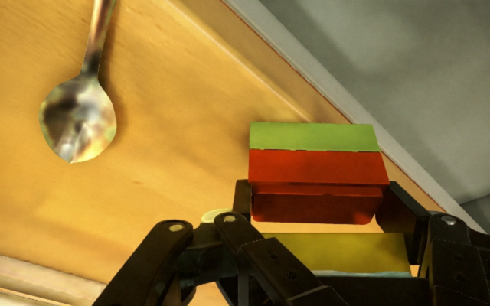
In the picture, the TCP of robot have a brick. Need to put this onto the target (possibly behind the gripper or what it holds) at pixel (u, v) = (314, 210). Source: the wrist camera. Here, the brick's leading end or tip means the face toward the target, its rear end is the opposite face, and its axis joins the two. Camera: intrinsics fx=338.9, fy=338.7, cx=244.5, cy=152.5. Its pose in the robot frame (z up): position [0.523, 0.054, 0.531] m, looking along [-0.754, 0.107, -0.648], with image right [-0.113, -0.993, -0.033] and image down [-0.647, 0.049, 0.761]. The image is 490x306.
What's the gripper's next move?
Tilt the brick's rear end 17.6 degrees towards the camera, pivoting on its leading end. Then push it straight on.

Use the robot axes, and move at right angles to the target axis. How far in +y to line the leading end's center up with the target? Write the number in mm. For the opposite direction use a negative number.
-0.1

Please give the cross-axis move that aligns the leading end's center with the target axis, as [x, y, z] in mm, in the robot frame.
[-0.2, -0.1, 0.0]

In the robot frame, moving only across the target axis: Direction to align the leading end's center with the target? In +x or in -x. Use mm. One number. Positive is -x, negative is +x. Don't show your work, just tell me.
0.2

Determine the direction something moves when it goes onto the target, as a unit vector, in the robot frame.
[0.00, 0.00, -1.00]

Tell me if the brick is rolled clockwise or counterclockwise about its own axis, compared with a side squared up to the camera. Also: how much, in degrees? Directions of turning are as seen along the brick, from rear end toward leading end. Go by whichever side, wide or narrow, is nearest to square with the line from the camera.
clockwise, 12.0 degrees
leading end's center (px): [317, 238]
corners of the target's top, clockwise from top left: [253, 192], [386, 196], [369, 225], [252, 222]
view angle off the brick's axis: 81.6 degrees

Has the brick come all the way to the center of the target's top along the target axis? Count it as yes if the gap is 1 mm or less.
no
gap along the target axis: 14.7 mm
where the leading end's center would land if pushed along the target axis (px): [314, 209]
